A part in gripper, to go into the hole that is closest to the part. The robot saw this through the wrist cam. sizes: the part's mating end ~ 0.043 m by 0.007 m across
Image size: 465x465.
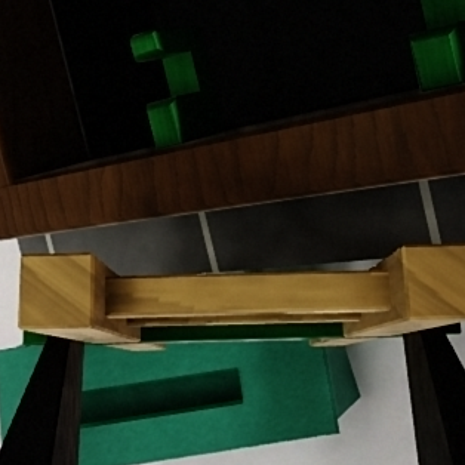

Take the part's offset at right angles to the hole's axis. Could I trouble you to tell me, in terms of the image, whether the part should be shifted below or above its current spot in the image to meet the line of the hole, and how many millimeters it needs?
Below, 15 mm

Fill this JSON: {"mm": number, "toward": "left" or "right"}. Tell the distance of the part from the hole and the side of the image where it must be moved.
{"mm": 21, "toward": "left"}

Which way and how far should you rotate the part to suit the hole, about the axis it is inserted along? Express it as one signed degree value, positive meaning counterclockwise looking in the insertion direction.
+7.1°

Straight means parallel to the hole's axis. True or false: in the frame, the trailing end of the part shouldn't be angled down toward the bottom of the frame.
False

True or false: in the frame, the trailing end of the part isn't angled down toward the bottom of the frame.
True

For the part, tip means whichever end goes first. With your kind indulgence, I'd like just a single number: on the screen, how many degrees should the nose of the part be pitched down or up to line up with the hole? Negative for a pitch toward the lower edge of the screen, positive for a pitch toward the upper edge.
+2.7°
